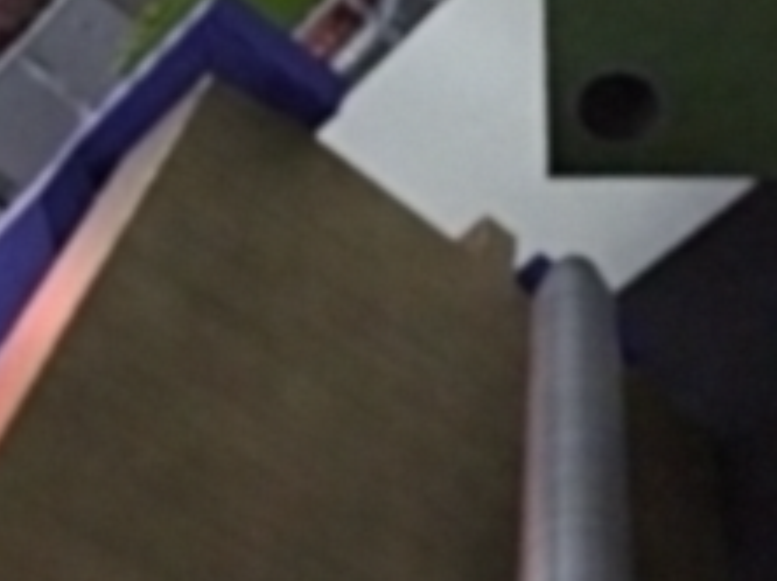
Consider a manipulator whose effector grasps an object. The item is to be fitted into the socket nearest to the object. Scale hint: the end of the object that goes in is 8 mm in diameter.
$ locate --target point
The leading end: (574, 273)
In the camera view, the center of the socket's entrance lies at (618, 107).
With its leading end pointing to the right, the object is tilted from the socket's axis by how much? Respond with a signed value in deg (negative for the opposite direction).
-1
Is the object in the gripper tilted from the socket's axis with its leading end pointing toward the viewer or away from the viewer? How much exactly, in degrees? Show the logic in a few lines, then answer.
If it were straight, the object would be seen about 45° from end-on
It's seen about 36° from end-on
Its back end leans 45 - 36 = 9° toward the viewer, so its leading end points away from the viewer
Final answer: 9° away
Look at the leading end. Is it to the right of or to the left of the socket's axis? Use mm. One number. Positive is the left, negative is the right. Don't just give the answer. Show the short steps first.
Leading end at (574, 273), socket at (618, 107)
Gap along the axis ≈ 20.2 mm
Pushed straight in, it lands at (575, 142)
Its miss has a component of 43.7 px to the left
Scale that way ≈ 8.41 px/mm
Offset = 43.7 / 8.41 = 5.2 mm
Final answer: 5.2
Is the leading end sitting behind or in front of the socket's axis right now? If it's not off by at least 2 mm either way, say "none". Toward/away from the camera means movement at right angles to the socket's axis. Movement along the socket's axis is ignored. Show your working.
Leading end at (574, 273), socket at (618, 107)
Gap along the axis ≈ 20.2 mm
Pushed straight in, it lands at (575, 142)
Its miss has a component of 34.7 px away from the viewer
Scale that way ≈ 6.98 px/mm
Offset = 34.7 / 6.98 = 5.0 mm
Final answer: behind
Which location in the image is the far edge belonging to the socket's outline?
(618, 141)
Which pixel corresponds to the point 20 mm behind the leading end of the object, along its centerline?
(575, 432)
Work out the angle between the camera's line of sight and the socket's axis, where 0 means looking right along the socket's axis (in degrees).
37
